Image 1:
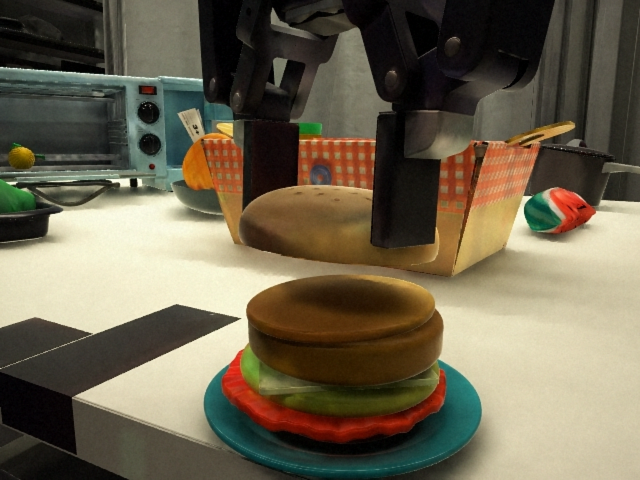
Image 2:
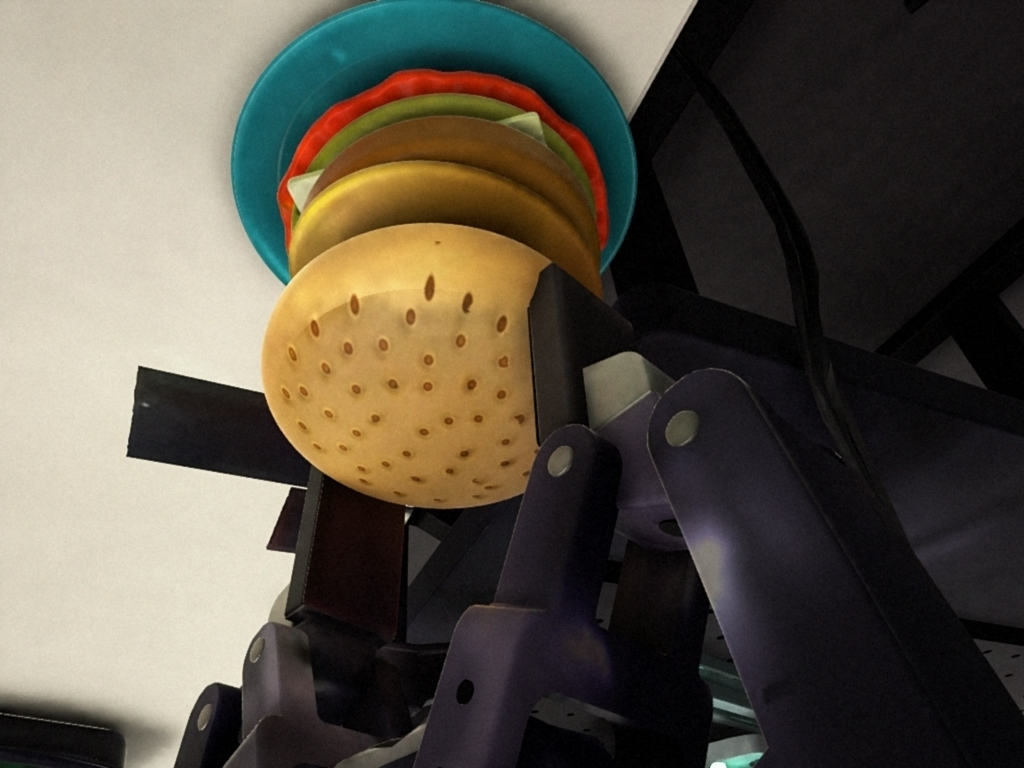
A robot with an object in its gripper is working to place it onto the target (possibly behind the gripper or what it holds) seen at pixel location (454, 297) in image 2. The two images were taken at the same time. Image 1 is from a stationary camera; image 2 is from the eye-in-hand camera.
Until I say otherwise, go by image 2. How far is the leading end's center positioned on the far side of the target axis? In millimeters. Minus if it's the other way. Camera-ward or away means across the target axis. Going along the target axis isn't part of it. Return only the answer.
3
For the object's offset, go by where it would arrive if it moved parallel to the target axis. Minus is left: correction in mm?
3 mm
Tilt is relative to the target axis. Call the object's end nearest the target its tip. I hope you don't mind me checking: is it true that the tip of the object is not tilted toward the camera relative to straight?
Yes
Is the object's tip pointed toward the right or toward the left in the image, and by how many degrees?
Toward the right, 5°
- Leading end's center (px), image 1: (337, 248)
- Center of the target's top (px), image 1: (344, 297)
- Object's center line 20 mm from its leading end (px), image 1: (342, 191)
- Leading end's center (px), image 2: (440, 362)
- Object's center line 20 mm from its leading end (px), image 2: (432, 434)
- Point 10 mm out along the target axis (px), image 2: (455, 329)
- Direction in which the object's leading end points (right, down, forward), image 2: [0.00, -0.69, 0.72]
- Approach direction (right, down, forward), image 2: [-0.07, -0.74, 0.67]
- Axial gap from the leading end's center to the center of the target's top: 16 mm
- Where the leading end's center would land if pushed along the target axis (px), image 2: (439, 308)
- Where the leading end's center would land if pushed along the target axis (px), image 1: (336, 294)
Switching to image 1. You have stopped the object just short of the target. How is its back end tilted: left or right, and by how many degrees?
Right, 5°
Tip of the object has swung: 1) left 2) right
1
